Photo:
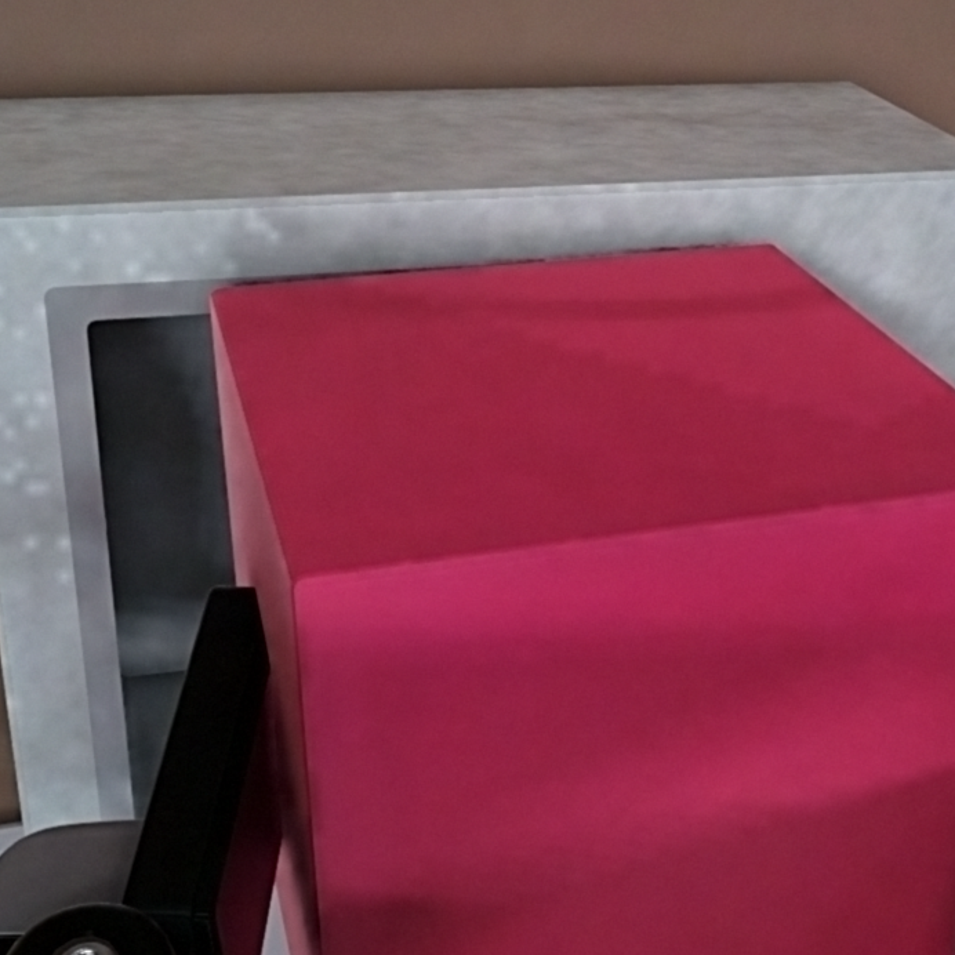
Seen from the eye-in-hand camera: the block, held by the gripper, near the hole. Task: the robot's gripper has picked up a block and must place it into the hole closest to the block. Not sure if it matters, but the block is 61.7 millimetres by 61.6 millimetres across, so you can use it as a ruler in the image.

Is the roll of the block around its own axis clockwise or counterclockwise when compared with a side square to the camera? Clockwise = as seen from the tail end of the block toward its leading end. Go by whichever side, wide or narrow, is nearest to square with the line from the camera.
Clockwise
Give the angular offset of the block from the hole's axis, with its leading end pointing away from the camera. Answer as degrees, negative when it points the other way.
0
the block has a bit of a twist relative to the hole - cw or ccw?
ccw
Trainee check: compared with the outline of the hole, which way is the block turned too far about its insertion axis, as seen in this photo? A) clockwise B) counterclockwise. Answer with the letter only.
B
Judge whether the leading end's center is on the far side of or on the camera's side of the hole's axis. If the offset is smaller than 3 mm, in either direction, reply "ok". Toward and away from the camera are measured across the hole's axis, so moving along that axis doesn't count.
ok
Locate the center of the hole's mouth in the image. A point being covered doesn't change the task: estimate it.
[402, 566]
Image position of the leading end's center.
[507, 520]
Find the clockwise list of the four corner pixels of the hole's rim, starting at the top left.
[85, 320], [683, 285], [649, 757], [135, 833]
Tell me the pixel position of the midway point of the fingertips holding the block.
[625, 630]
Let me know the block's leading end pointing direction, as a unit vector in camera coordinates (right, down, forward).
[-0.30, -0.43, 0.85]
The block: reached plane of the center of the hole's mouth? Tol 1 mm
No
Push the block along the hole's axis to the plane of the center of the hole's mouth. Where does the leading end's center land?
[500, 506]
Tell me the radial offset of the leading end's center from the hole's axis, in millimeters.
13
